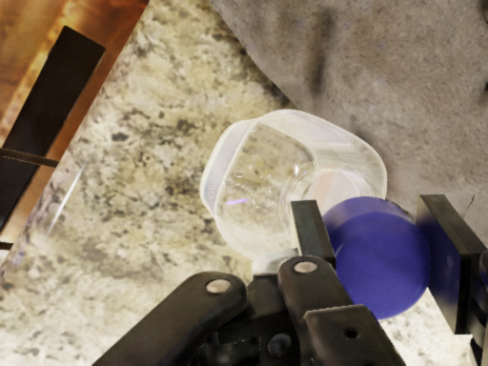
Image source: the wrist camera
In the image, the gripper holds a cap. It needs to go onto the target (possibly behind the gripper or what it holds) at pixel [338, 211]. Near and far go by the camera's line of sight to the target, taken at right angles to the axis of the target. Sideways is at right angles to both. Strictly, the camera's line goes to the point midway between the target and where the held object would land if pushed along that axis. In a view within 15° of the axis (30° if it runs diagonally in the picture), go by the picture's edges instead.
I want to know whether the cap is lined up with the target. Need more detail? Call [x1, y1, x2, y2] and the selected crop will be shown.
[220, 106, 480, 366]
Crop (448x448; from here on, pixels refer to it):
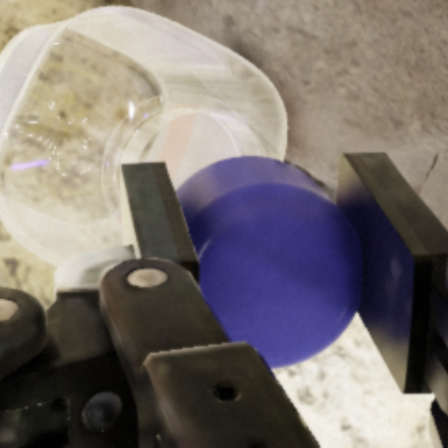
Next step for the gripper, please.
Swing the cap's back end 11 degrees toward the top of the picture and 2 degrees to the far side, pivoting on its leading end. Shift the cap 6 mm toward the top of the picture and 8 mm to the near side. Then push it straight on.
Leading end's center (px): (245, 243)
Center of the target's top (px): (203, 182)
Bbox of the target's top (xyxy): [135, 112, 272, 252]
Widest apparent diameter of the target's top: 142 px
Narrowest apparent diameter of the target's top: 136 px
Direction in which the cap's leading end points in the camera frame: [0.00, -0.22, 0.98]
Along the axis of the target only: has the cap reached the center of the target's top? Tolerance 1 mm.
No
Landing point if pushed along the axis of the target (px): (227, 233)
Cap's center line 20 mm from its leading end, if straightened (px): (288, 267)
